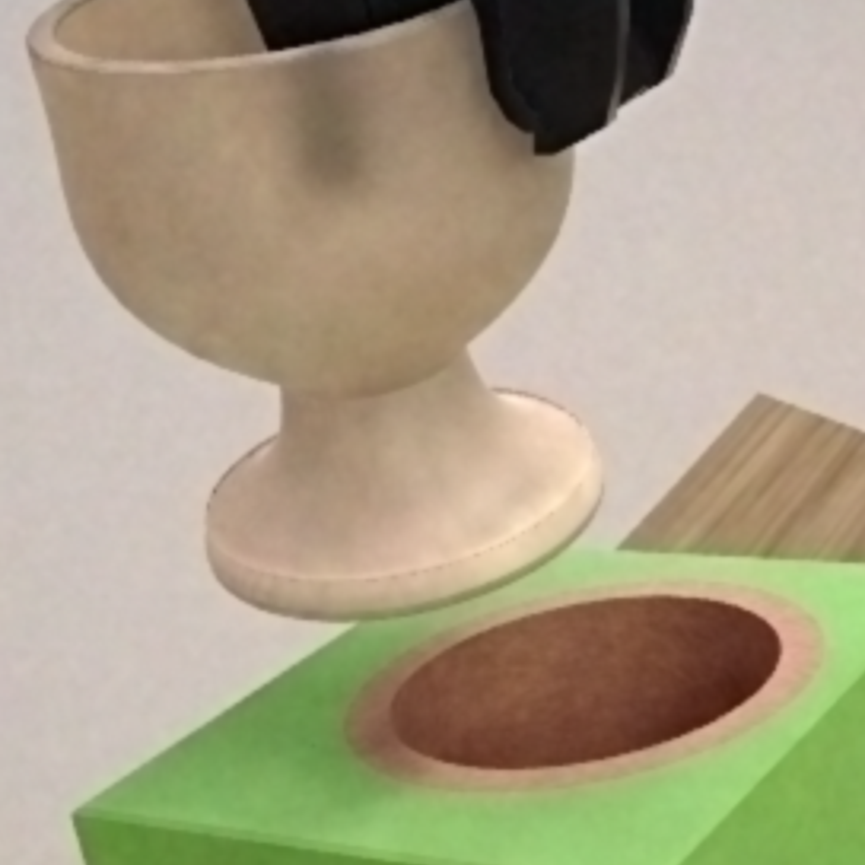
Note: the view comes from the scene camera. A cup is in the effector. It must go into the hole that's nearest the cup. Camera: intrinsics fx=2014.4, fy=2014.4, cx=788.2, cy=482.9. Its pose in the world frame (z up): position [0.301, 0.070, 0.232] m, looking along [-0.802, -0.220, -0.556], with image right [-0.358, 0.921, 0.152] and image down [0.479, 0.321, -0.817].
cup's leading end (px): [408, 512]
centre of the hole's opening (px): [586, 675]
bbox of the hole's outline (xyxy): [389, 596, 780, 769]
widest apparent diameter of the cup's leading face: 404 px
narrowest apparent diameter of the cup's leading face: 188 px
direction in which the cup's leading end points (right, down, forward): [0.11, 0.86, 0.49]
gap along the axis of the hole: 21.0 mm
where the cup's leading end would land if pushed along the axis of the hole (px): [447, 691]
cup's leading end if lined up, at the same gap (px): [551, 494]
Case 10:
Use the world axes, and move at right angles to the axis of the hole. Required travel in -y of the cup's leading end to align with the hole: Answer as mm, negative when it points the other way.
-13.7
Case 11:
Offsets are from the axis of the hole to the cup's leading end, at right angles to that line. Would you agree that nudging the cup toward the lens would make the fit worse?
No
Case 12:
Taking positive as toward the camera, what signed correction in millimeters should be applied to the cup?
+3.6 mm
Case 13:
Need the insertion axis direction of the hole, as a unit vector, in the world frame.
[0.14, 0.36, -0.92]
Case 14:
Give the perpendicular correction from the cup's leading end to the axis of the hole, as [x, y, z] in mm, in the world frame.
[-5.5, 13.7, 4.5]
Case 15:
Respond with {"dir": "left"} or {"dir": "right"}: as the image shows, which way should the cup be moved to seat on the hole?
{"dir": "right"}
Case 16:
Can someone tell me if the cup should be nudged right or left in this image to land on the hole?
It should be nudged right.
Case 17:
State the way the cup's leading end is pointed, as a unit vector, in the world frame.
[-0.02, 0.27, -0.96]
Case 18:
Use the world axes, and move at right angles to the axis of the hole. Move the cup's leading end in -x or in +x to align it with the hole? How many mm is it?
-x, 5.5 mm
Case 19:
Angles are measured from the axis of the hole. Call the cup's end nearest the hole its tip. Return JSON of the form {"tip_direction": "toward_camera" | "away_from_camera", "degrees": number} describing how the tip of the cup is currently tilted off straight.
{"tip_direction": "away_from_camera", "degrees": 10}
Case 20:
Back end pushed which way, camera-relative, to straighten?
Away from the camera.
